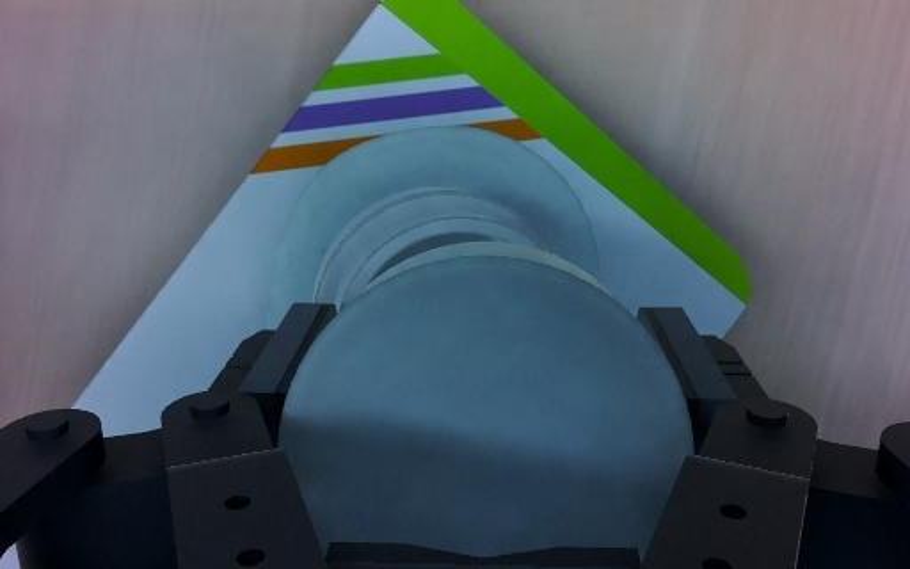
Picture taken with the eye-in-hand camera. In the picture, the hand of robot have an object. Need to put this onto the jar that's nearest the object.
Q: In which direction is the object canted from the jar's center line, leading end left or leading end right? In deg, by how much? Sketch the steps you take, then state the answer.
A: Leading end at [484, 416]
20 mm back along its center line: [484, 457]
If it were straight, that would be at [512, 459]
The difference has a component of 27.9 px left
At about 7.54 px/mm, that's 27.9 / 7.54 = 3.7 mm
Its rear end leans asin(3.7 / 20) = 11° that way, so its leading end points right
Final answer: right, 11°
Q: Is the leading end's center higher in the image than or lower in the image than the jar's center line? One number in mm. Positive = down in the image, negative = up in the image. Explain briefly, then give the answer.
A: Leading end at [484, 416], jar at [460, 340]
Gap along the axis ≈ 24.7 mm
Pushed straight on, it lands at [459, 377]
Its miss has a component of 37.3 px down in the image
Scale that way ≈ 5.52 px/mm
Offset = 37.3 / 5.52 = 6.8 mm
Final answer: 6.8
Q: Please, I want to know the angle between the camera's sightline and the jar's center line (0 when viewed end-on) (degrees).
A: 15°
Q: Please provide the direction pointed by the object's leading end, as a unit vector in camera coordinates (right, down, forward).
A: [0.04, -0.12, 0.99]
